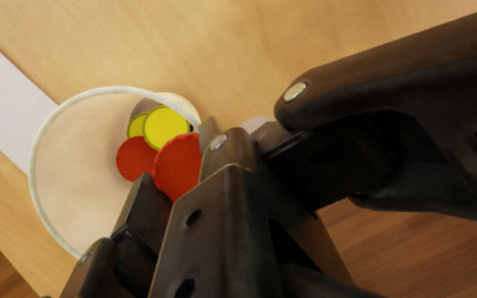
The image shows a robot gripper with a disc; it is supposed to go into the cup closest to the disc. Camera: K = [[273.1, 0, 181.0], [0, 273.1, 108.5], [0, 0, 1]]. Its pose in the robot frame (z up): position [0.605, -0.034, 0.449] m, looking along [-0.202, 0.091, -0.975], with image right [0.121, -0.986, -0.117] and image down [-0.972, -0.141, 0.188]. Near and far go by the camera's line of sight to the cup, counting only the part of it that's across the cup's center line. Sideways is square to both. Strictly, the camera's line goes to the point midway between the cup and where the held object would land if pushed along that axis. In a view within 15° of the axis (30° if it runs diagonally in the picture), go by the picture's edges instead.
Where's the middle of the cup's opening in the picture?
[122, 188]

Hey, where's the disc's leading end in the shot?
[193, 169]

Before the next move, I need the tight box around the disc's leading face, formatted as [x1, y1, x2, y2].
[154, 131, 232, 205]

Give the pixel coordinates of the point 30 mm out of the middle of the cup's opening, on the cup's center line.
[92, 232]

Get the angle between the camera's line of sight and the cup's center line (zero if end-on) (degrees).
33

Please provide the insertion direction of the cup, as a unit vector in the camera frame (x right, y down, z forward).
[0.12, -0.19, 0.98]

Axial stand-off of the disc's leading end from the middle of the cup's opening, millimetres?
1.4 mm

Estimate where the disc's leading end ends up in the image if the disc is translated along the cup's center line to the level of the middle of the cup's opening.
[193, 167]

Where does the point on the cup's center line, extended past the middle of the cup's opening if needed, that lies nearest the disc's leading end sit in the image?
[121, 190]

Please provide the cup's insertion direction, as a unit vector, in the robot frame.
[0.00, 0.00, -1.00]

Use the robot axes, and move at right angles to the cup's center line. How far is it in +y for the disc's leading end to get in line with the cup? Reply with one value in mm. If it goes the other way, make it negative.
28.7

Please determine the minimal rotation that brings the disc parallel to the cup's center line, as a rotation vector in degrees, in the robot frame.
[-4, -2, 0]

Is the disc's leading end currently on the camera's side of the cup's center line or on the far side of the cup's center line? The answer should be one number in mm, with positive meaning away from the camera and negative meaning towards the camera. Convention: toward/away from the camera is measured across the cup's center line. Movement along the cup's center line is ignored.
-22.5

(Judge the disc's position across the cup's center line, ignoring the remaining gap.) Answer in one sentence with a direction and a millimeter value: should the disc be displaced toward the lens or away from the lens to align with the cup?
It should be displaced 22.5 mm away from the lens.

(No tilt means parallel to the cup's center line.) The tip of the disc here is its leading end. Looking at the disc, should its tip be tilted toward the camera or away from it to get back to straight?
toward

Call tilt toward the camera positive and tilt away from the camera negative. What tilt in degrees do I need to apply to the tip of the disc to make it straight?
+3°

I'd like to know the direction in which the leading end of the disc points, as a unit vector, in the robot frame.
[-0.03, 0.08, -1.00]

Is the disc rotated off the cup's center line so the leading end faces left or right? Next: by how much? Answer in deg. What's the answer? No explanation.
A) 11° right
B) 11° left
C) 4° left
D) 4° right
C

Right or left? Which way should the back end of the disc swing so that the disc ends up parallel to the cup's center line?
left

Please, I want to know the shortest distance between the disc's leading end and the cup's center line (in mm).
32.2
